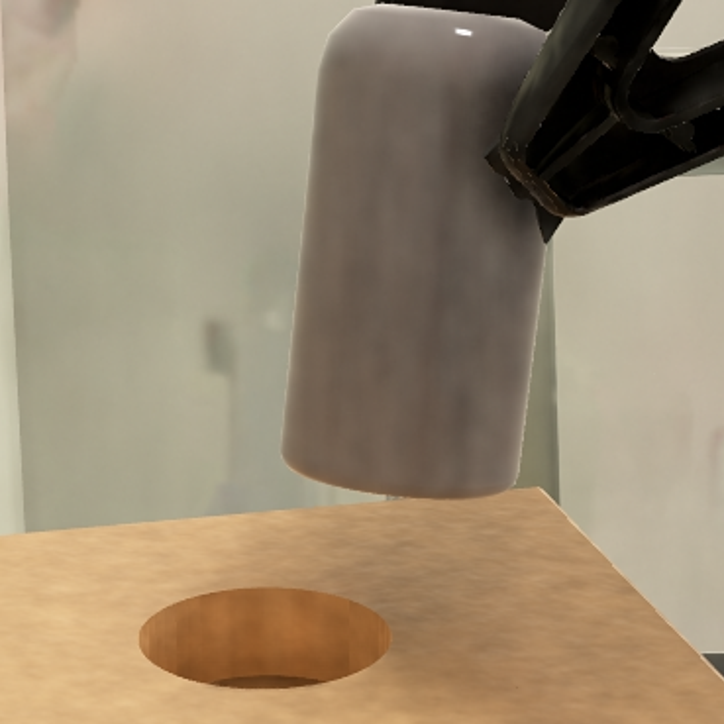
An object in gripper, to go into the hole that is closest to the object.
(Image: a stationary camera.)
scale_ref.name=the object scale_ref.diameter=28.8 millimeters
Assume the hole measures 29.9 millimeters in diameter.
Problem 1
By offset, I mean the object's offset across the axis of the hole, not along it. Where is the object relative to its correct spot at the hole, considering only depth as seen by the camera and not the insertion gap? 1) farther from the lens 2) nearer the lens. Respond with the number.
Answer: 1
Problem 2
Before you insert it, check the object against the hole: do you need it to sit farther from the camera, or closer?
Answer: Closer
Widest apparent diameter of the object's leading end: 238 px
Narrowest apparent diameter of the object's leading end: 45 px
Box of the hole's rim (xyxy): [137, 587, 391, 689]
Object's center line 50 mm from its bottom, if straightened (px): (402, 57)
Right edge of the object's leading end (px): (515, 488)
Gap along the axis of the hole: 15.9 mm
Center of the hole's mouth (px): (265, 636)
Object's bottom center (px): (397, 476)
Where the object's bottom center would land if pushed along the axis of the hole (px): (395, 598)
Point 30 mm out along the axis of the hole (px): (262, 394)
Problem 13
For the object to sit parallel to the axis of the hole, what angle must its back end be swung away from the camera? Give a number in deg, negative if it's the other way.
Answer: -9
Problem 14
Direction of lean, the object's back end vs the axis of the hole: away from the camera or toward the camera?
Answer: Away
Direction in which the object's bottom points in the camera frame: [-0.11, 0.96, 0.25]
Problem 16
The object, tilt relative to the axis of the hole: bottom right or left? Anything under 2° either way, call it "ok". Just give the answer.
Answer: Left
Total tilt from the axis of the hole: 11°
